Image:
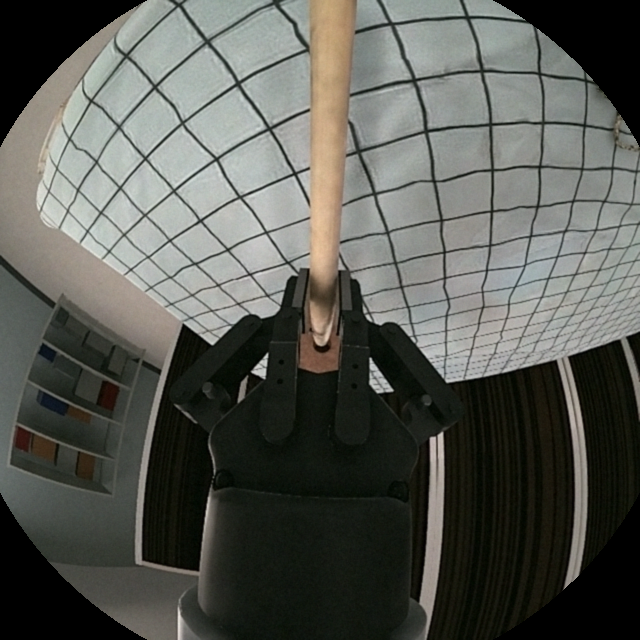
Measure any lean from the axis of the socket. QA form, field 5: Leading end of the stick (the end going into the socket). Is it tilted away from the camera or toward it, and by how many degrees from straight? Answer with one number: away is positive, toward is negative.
-4°

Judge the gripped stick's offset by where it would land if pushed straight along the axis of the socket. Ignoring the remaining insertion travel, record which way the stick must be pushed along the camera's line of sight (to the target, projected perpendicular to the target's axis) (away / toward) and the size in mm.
Away, 2.2 mm

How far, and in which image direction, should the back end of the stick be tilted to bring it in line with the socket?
2° to the left

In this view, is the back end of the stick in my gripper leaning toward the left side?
No
